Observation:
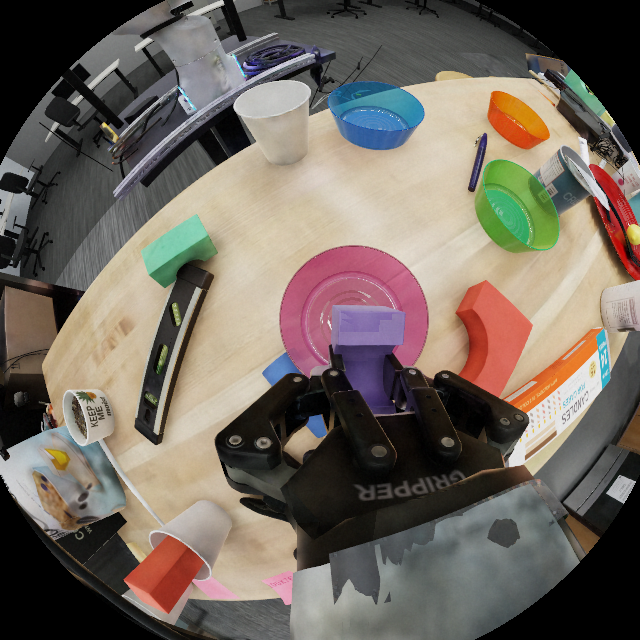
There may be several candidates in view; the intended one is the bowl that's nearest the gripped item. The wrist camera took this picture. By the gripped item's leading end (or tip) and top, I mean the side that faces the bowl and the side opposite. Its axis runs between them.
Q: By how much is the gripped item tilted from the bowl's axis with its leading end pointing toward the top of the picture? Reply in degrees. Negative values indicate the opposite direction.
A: 13.5
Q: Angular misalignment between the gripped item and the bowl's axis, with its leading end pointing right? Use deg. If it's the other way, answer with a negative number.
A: -7.5
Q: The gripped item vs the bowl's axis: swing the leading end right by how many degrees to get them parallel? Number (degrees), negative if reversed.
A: 7.5
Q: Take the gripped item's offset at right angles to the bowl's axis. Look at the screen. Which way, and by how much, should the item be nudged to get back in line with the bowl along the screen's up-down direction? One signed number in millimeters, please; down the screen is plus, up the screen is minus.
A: -30.3 mm
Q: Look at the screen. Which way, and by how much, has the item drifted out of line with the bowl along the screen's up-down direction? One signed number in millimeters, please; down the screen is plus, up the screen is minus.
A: +30.3 mm
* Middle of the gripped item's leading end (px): (356, 358)
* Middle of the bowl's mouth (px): (355, 317)
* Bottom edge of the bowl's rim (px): (355, 393)
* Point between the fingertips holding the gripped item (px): (357, 356)
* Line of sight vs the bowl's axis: 6.8°
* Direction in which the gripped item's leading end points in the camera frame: [-0.05, -0.14, 0.99]
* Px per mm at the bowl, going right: 1.3
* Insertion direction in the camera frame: [0.09, 0.09, 0.99]
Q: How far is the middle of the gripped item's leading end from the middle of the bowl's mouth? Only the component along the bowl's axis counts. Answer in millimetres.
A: Hard to tell from nearly end-on: about 2 to 21 mm. A look from the side would settle it.
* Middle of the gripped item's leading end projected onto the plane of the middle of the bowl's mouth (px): (355, 357)
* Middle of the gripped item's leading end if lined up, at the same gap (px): (356, 315)
